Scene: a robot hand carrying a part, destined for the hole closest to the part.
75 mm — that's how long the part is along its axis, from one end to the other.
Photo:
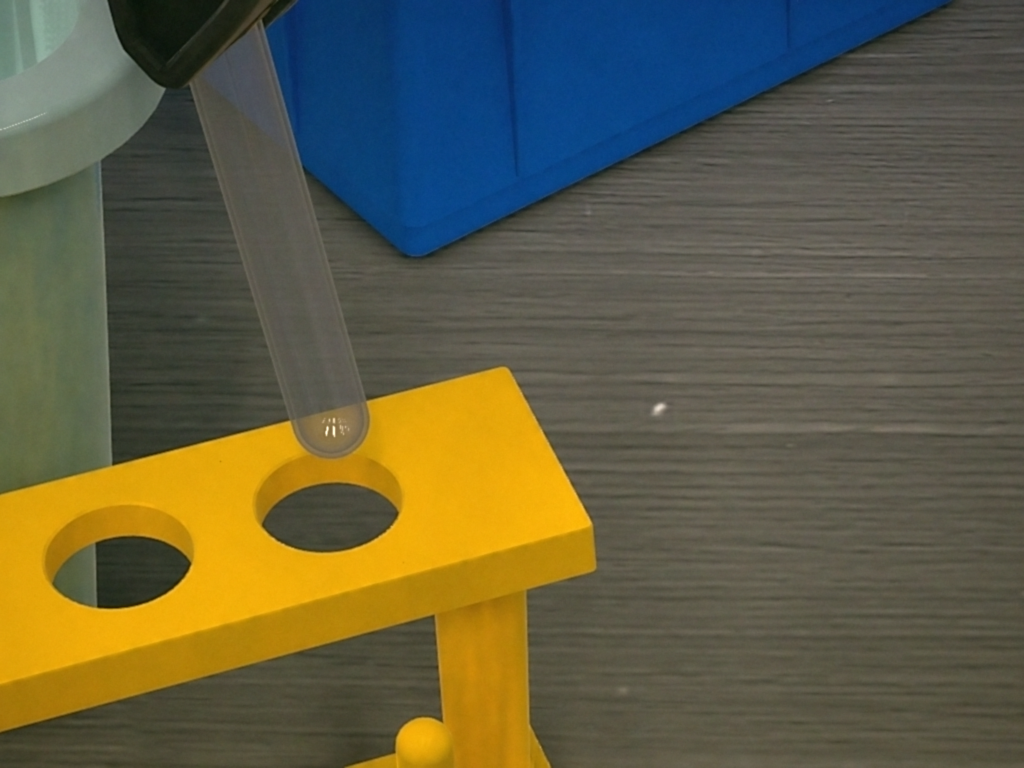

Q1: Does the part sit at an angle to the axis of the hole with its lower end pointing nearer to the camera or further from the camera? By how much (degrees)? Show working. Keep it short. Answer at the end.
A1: If it were straight, the part would be seen about 48° from end-on
It's seen about 57° from end-on
Its rear end leans 57 - 48 = 9° further from the camera, so its lower end points nearer to the camera
Final answer: 9° nearer

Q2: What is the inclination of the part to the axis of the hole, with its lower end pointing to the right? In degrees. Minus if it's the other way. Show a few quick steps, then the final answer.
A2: Lower end at (339, 451)
50 mm back along its center line: (257, 162)
If it were straight, that would be at (317, 185)
The difference has a component of 58.7 px to the left
At about 7.2 px/mm, that's 58.7 / 7.2 = 8.2 mm
Its rear end leans asin(8.2 / 50) = 9° that way, so its lower end points to the right
Final answer: 9

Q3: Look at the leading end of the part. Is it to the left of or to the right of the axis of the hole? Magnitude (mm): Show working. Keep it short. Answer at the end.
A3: Lower end at (339, 451), hole at (328, 499)
Gap along the axis ≈ 4.6 mm
Pushed straight in, it lands at (341, 474)
Its miss has a component of 15.3 px to the right
Scale that way ≈ 6.78 px/mm
Offset = 15.3 / 6.78 = 2.3 mm
Final answer: 2.3 mm right

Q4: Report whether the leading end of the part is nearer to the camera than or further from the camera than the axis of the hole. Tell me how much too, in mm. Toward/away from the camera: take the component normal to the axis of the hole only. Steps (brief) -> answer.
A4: Lower end at (339, 451), hole at (328, 499)
Gap along the axis ≈ 4.6 mm
Pushed straight in, it lands at (341, 474)
Its miss has a component of 23.6 px further from the camera
Scale that way ≈ 4.61 px/mm
Offset = 23.6 / 4.61 = 5.1 mm
Final answer: 5.1 mm further

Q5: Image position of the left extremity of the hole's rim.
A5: (254, 506)

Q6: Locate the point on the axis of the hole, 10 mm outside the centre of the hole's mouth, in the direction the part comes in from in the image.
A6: (324, 449)

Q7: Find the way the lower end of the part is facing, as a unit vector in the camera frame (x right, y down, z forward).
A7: [0.21, 0.82, 0.53]
